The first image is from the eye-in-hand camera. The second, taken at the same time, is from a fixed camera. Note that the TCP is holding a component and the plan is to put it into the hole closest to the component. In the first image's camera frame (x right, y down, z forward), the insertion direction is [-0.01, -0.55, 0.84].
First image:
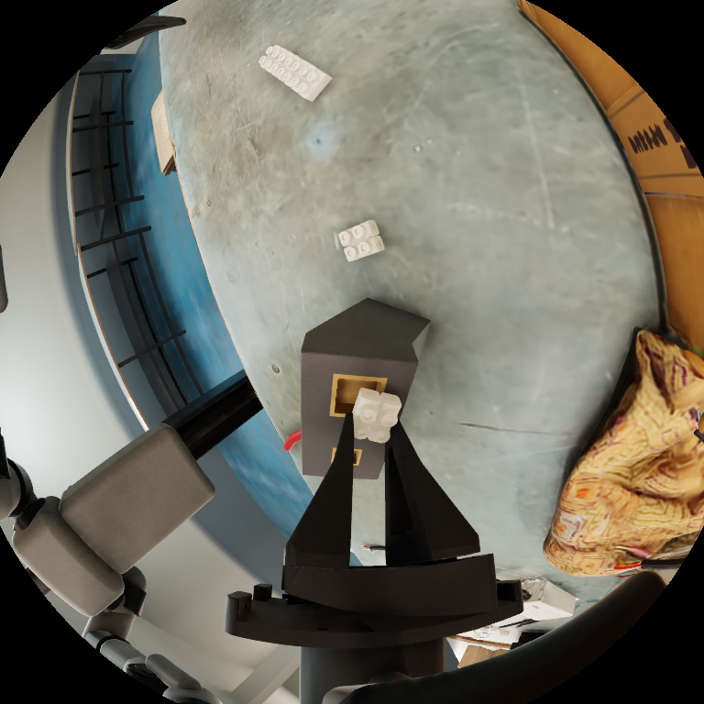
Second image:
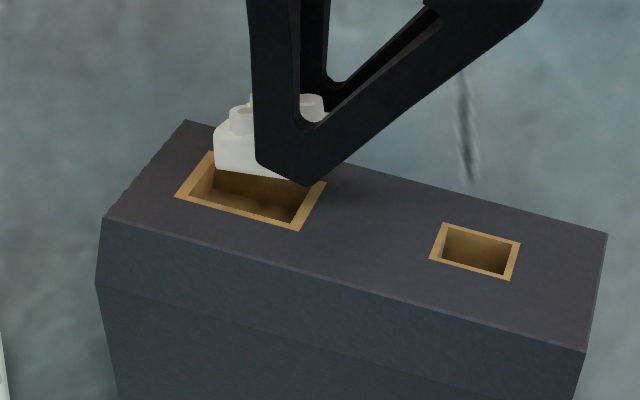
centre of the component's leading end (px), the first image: (372, 410)
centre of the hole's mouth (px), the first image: (356, 398)
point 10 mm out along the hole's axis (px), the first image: (357, 412)
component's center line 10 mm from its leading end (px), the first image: (374, 421)
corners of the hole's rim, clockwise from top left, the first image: (338, 378), (381, 382), (373, 415), (334, 413)
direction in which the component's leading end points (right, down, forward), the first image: [-0.04, -0.36, 0.93]
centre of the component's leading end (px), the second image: (279, 161)
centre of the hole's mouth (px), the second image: (252, 189)
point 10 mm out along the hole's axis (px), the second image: (258, 151)
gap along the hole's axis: 5 mm
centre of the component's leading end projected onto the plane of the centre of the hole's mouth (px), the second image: (276, 178)
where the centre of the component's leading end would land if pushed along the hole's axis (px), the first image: (371, 404)

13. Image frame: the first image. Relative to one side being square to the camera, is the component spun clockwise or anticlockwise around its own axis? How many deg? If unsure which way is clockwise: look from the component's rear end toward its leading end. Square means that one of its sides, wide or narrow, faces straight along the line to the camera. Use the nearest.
clockwise, 27.0°

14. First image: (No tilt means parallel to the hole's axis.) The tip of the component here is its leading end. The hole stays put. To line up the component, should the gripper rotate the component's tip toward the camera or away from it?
Rotate the tip 12.0° toward the camera.

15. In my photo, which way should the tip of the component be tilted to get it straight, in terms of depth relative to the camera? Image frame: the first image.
Toward the camera

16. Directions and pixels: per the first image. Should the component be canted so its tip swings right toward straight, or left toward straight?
Right

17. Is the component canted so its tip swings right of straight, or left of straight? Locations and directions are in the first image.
Left

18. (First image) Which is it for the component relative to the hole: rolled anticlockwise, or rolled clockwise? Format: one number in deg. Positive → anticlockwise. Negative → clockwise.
-9.9

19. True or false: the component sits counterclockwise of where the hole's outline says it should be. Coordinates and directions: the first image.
False.

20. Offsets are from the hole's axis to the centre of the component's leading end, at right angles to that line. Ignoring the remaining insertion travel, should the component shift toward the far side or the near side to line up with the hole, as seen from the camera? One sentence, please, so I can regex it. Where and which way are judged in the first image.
It should shift toward the near side.
